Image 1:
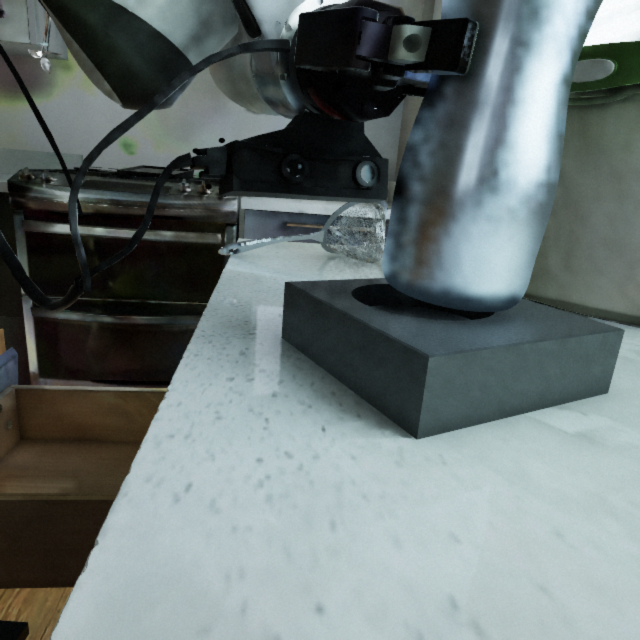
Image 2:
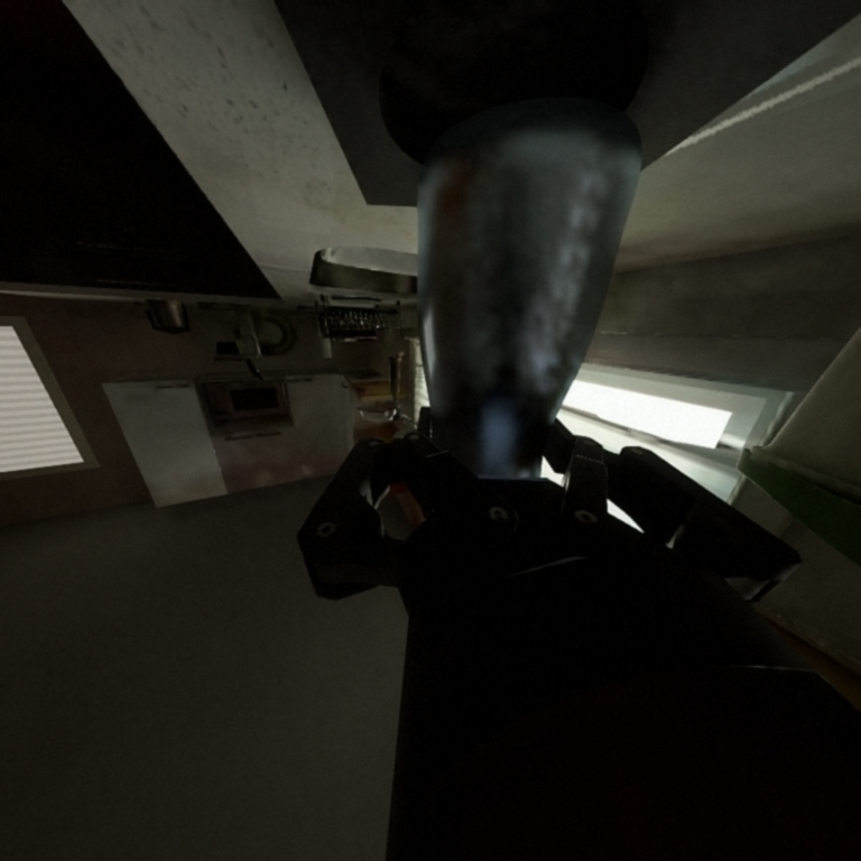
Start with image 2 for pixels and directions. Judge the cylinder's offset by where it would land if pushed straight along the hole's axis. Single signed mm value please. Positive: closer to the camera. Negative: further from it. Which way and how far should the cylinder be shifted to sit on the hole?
10.5

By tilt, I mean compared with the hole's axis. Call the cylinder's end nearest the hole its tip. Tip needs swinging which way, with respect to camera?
Away from the camera.

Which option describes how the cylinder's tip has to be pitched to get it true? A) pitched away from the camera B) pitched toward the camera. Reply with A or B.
A

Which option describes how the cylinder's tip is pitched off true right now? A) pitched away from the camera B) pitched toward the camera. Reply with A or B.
B

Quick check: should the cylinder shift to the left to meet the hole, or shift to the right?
It should shift to the left.

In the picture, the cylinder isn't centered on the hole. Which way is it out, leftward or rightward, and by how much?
Rightward, 10.1 mm

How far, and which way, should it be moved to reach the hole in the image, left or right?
10.1 mm left
